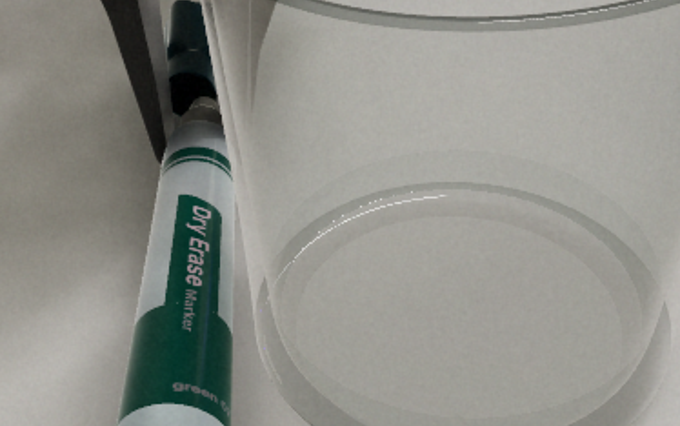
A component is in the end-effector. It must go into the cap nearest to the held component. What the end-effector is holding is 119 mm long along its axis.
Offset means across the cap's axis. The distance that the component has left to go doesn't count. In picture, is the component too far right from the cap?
Yes
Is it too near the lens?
Yes
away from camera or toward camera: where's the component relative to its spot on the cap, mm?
toward camera, 2 mm
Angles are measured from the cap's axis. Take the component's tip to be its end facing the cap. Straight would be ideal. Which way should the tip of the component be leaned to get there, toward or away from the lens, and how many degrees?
Toward the lens, 3°
